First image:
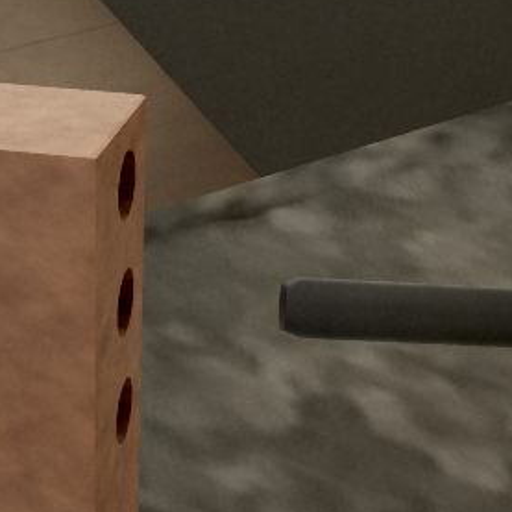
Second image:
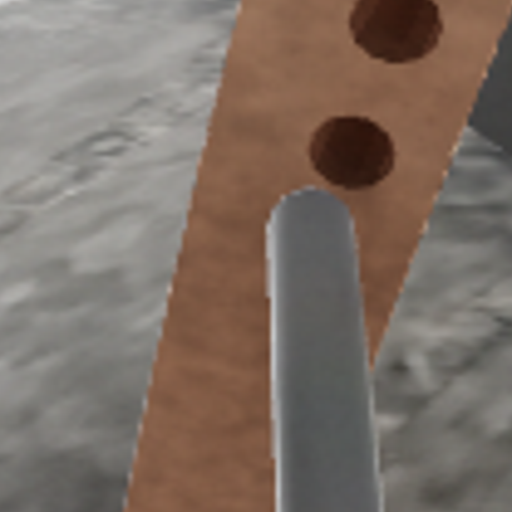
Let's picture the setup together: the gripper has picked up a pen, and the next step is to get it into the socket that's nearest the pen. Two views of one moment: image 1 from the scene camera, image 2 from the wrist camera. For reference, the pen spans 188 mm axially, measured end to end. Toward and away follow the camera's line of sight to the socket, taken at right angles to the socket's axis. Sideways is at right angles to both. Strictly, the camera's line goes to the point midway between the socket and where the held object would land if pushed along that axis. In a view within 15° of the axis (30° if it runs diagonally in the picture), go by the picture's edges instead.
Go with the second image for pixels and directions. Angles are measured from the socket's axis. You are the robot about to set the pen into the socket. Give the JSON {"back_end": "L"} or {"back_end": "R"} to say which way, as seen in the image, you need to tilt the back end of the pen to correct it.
{"back_end": "L"}

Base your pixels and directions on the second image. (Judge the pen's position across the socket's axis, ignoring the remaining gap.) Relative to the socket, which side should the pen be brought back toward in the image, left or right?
Right

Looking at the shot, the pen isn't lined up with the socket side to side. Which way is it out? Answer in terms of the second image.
Left

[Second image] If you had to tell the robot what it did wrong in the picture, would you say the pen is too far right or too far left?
I'd say it's too far left.

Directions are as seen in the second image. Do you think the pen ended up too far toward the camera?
Yes

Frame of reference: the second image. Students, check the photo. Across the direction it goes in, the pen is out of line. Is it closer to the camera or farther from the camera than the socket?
Closer

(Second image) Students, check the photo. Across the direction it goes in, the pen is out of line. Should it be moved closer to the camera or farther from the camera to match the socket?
Farther
